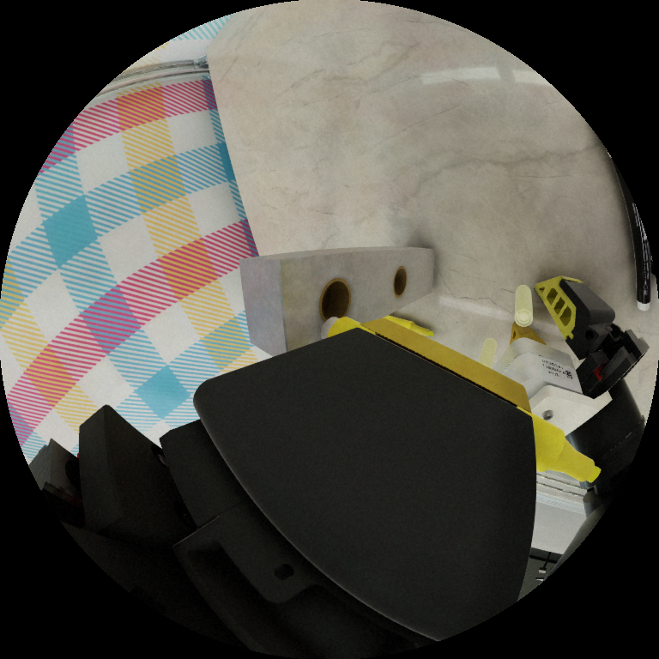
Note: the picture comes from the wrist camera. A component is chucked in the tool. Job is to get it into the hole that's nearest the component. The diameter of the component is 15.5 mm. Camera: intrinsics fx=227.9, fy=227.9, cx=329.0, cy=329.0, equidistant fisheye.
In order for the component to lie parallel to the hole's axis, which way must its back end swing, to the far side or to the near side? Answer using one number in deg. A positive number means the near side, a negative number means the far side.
2
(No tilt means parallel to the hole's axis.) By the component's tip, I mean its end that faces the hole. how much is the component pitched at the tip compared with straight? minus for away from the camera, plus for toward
+2°
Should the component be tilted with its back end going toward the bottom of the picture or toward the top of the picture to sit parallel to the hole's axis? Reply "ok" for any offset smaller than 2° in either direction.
Up
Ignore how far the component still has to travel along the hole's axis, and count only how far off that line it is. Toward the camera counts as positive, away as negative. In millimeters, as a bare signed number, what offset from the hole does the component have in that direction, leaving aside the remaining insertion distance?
2
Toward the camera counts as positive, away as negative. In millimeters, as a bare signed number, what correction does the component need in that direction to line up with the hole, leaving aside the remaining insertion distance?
-2
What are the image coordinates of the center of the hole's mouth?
(336, 301)
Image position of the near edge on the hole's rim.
(322, 297)
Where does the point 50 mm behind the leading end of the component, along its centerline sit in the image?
(437, 388)
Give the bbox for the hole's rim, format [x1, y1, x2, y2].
[321, 281, 349, 322]
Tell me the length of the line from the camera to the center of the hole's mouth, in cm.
10.0 cm
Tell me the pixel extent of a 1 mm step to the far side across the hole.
1.5
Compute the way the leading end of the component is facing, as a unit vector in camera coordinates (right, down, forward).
[-0.70, -0.39, 0.60]
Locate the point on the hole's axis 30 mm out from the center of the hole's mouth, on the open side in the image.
(398, 316)
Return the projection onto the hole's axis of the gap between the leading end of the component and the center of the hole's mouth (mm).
2 mm
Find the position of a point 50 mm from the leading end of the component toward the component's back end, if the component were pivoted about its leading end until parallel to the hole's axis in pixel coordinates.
(445, 367)
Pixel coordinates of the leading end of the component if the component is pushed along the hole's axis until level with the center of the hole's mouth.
(326, 327)
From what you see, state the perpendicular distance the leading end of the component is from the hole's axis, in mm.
12 mm
